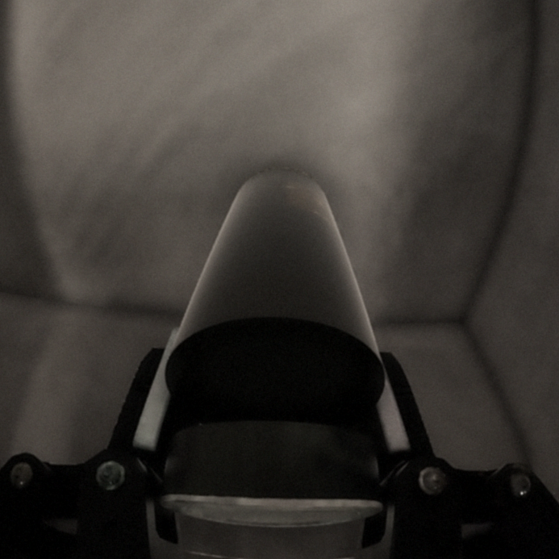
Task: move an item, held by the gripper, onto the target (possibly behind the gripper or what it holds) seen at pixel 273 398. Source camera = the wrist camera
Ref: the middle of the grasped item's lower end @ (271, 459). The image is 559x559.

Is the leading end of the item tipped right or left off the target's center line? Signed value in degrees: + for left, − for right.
+1
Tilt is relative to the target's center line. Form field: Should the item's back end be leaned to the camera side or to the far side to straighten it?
The back end should be leaned 4° to the camera side.
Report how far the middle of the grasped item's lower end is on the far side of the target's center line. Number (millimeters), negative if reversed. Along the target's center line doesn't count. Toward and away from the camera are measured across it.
+12.7
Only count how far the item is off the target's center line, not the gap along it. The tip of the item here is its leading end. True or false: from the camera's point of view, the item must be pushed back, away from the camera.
False
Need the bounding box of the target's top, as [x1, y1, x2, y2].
[166, 317, 384, 443]
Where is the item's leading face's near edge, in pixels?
(273, 420)
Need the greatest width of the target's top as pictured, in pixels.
218 px
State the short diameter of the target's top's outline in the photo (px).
124 px
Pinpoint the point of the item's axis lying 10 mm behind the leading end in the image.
(270, 506)
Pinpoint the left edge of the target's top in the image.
(166, 388)
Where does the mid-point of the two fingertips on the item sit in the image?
(273, 349)
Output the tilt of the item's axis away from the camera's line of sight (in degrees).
73°
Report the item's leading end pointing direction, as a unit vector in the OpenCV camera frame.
[0.02, -0.59, 0.80]
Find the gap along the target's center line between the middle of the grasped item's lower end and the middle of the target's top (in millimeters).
7.4 mm
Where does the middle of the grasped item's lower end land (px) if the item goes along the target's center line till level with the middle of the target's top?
(273, 429)
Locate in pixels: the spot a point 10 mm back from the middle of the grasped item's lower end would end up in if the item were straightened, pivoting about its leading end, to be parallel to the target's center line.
(269, 505)
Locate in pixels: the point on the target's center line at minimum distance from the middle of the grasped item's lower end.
(271, 433)
